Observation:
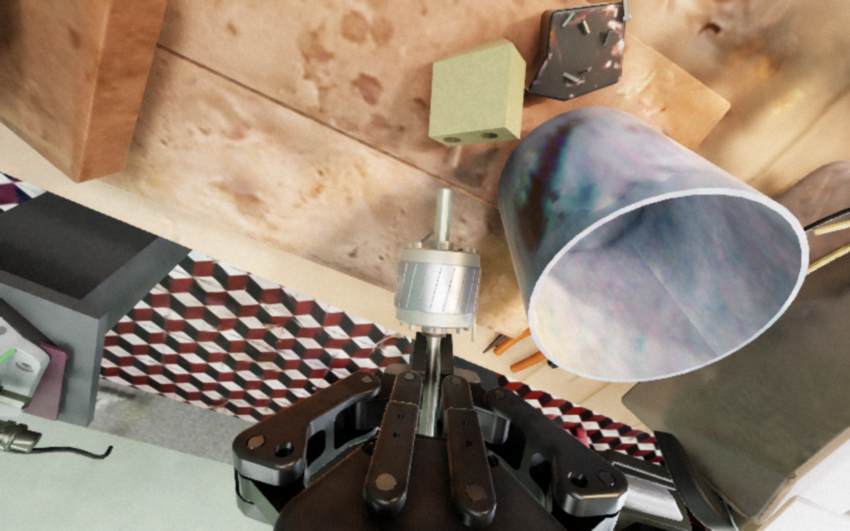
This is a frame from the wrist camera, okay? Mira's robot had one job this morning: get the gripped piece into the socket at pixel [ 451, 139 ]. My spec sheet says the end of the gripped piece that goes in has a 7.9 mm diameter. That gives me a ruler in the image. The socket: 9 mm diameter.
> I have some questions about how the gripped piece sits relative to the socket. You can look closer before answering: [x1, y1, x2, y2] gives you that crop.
[360, 110, 520, 270]
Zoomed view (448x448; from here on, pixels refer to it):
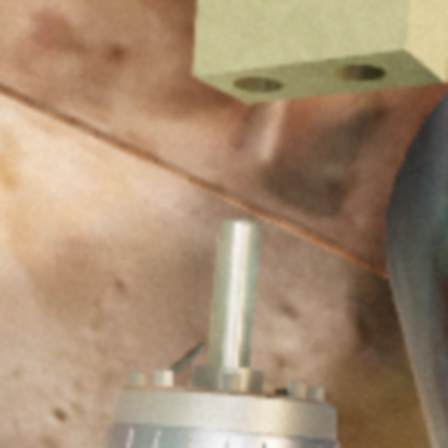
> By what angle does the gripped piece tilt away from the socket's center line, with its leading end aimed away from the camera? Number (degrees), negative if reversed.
+4
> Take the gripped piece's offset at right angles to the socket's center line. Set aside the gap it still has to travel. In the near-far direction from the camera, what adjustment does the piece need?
Move it nearer the camera.
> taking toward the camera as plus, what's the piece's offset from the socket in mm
-12.6 mm
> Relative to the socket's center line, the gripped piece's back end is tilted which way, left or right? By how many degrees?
left, 1°
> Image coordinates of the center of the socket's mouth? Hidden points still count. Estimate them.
(257, 84)
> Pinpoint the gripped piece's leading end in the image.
(239, 223)
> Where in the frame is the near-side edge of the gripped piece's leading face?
(239, 219)
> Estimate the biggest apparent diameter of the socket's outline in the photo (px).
52 px
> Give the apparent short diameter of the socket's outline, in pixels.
15 px
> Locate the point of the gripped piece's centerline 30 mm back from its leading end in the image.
(227, 379)
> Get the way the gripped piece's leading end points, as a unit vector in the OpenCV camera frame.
[0.08, -1.00, 0.01]
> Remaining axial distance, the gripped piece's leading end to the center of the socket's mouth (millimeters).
22.6 mm
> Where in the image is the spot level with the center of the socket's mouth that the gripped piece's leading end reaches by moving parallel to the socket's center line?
(247, 103)
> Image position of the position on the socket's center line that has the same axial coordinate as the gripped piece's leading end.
(248, 213)
